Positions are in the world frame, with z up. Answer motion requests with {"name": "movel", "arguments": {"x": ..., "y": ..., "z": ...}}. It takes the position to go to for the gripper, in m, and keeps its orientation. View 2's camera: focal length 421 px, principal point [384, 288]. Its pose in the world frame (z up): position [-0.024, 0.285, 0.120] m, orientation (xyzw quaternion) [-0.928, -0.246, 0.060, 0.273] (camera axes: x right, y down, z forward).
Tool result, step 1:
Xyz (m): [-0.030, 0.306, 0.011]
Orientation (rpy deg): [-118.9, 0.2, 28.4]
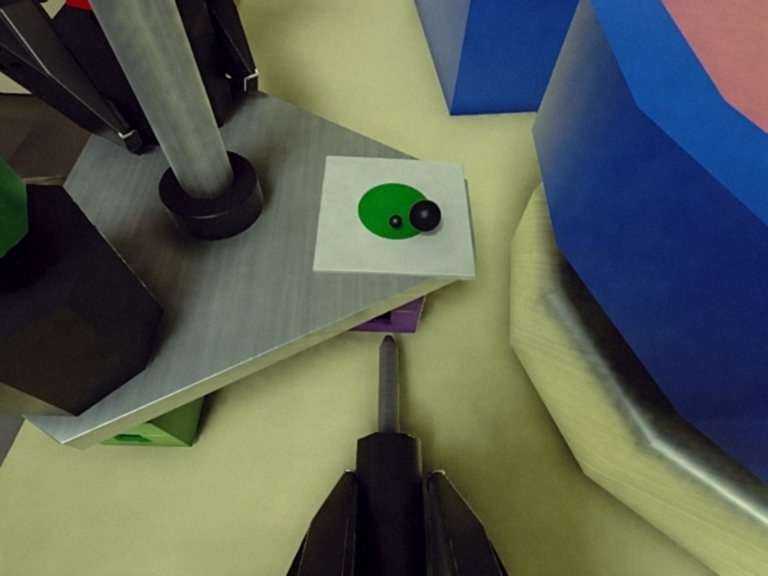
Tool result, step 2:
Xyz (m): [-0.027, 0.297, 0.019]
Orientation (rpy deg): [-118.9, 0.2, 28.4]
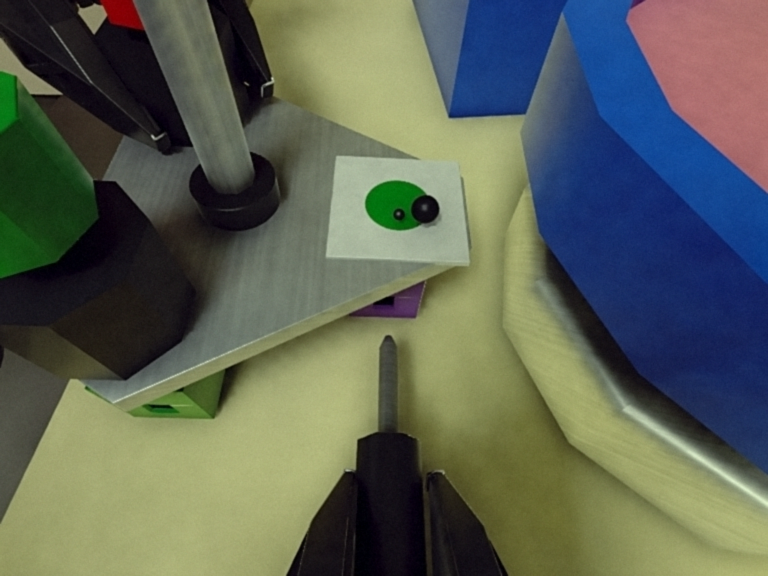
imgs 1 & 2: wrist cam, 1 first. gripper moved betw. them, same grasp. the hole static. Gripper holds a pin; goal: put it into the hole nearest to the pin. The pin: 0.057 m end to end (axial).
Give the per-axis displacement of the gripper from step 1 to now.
[0.003, -0.009, 0.008]

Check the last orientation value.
[-118.9, 0.2, 28.4]

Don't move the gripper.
{"name": "movel", "arguments": {"x": -0.027, "y": 0.297, "z": 0.019}}
